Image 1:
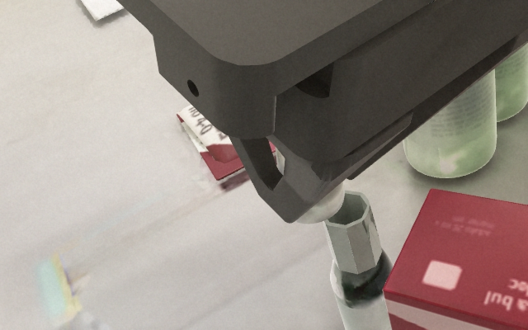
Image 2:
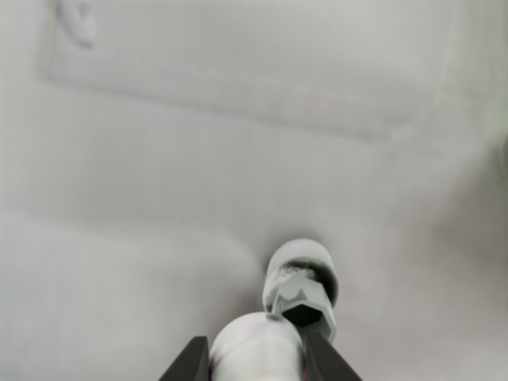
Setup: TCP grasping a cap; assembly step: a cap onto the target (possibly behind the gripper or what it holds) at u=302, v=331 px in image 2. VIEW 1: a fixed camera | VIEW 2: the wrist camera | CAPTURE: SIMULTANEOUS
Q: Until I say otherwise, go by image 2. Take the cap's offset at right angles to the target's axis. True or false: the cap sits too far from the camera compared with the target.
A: True

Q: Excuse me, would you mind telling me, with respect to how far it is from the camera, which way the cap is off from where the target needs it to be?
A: Too far from the camera

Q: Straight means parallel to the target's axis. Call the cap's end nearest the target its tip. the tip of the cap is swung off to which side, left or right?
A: left

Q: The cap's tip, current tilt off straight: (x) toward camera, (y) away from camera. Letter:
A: x

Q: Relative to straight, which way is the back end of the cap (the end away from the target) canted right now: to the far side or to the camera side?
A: Far side

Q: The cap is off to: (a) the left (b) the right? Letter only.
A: a

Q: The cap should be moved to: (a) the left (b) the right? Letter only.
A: b

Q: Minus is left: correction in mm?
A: 11.0 mm
